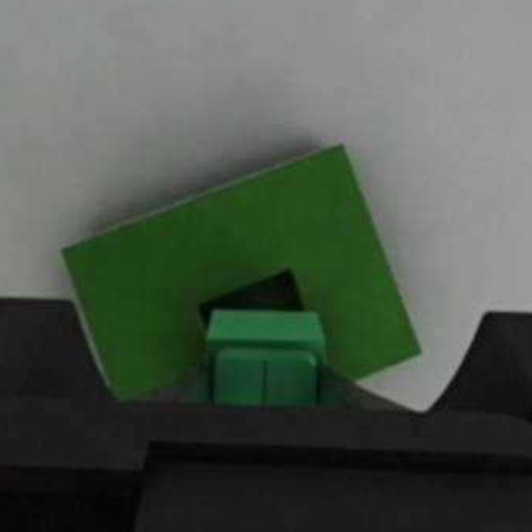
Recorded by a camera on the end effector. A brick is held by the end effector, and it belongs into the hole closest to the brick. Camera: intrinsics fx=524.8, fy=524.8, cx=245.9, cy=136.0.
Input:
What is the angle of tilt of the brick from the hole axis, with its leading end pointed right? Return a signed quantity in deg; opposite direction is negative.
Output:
7

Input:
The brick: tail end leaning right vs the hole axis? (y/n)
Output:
no

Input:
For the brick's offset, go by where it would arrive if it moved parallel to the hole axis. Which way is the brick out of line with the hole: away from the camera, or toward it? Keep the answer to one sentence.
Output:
It is out of line away from the camera.

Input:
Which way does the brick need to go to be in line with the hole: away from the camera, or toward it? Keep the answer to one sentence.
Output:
It needs to go toward the camera.

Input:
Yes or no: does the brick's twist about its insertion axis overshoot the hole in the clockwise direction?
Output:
Yes

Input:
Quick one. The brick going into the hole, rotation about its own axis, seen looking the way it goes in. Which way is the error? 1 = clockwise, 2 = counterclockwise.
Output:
1

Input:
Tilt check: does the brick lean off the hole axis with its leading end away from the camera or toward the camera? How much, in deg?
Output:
toward, 6°
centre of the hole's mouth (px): (260,337)
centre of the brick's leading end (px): (264,361)
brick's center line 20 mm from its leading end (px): (264,398)
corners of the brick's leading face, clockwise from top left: (212,309), (317,312), (314,412), (211,409)
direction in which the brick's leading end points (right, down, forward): [0.03, -0.07, 1.00]
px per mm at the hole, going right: 3.0
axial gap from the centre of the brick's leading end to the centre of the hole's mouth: 12 mm
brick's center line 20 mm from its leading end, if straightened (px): (271,388)
